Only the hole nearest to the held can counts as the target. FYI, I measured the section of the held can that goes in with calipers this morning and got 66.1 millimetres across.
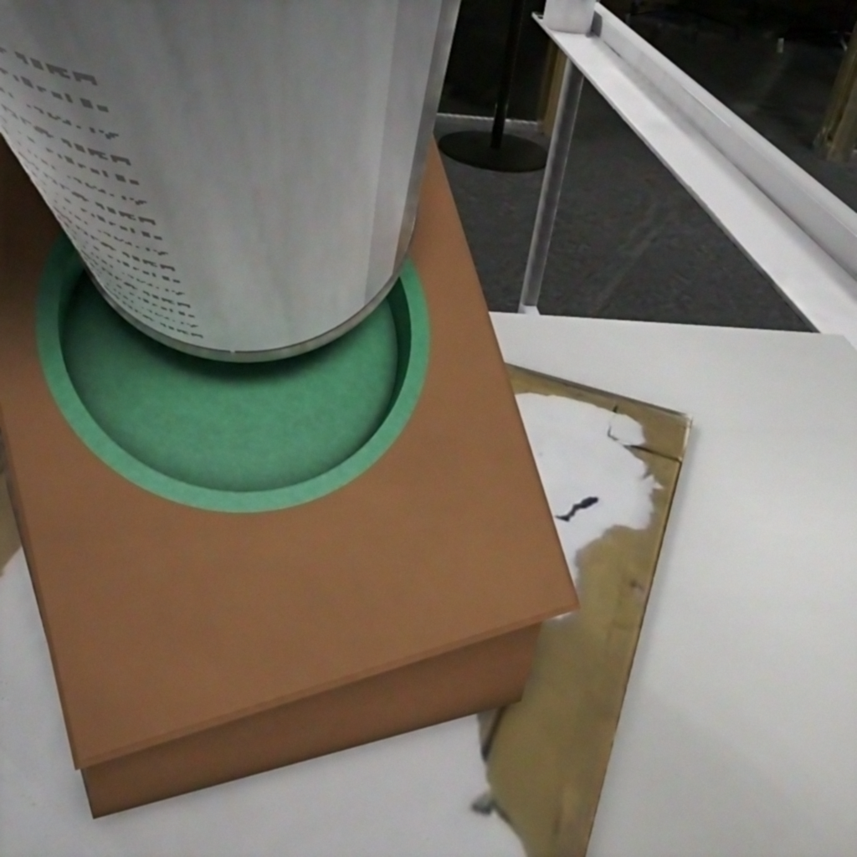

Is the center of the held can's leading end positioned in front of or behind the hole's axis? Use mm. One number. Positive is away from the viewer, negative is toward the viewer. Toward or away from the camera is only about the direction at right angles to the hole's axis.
22.2

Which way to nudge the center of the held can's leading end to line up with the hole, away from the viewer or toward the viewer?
toward

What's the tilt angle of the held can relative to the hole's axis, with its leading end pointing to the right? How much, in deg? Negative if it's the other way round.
9.0

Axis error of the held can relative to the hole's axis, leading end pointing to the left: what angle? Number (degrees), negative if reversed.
-9.0

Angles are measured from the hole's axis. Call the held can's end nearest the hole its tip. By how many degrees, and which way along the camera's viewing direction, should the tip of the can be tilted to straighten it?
3.1° toward the camera

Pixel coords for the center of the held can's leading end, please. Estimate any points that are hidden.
(246,197)

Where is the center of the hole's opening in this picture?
(243,320)

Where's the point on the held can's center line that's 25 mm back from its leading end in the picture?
(234,129)

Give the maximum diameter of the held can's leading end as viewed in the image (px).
348

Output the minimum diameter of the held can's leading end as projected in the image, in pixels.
316

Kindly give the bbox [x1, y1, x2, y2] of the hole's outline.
[57, 163, 411, 492]

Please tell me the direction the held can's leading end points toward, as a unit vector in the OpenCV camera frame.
[-0.10, 0.21, 0.97]

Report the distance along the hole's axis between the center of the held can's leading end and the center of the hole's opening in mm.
7.5 mm

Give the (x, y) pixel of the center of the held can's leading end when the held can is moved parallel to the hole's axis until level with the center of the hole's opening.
(243,214)
